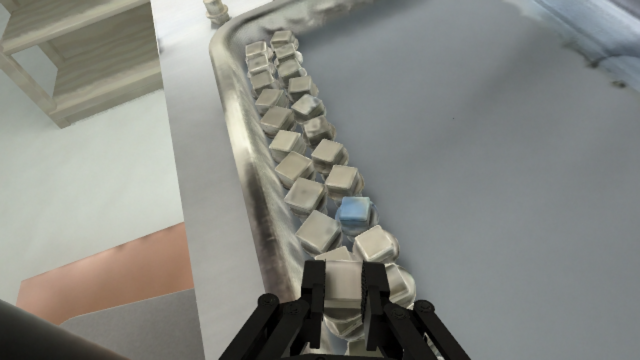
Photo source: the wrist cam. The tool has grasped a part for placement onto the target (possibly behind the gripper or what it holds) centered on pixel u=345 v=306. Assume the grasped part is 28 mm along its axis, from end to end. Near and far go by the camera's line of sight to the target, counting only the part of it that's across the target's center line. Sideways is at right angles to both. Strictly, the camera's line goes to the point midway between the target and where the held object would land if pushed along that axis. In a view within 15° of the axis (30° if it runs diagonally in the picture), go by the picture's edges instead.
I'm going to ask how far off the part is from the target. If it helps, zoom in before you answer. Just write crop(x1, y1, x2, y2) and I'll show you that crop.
crop(250, 230, 380, 360)
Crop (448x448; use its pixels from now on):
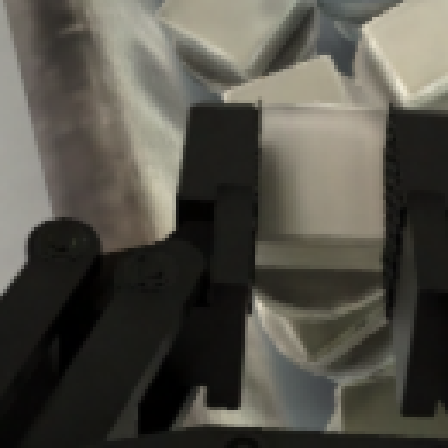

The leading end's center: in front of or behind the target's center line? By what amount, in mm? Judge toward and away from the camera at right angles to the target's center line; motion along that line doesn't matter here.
In front, 3.9 mm

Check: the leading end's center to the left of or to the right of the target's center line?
Left

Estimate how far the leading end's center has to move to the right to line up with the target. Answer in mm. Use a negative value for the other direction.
1.9

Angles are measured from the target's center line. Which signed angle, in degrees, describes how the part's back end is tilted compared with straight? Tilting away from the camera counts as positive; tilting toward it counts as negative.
-7°

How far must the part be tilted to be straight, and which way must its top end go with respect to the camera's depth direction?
7 degrees, top end away from the camera

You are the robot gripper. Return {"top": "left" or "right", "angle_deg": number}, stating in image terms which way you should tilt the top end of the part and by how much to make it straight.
{"top": "left", "angle_deg": 11}

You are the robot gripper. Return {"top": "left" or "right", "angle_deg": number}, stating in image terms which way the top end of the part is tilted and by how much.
{"top": "right", "angle_deg": 11}

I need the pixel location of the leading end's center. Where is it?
(309, 252)

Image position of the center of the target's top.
(328, 262)

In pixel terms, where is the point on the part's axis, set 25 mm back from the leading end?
(318, 180)

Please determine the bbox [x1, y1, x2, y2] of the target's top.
[232, 167, 429, 365]

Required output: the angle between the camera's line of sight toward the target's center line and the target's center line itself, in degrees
23°

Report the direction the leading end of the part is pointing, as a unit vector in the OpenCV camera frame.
[-0.01, 0.60, 0.80]

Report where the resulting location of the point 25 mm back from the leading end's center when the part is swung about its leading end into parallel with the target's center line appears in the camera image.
(273, 176)

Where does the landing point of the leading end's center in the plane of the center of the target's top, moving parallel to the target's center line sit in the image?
(327, 291)
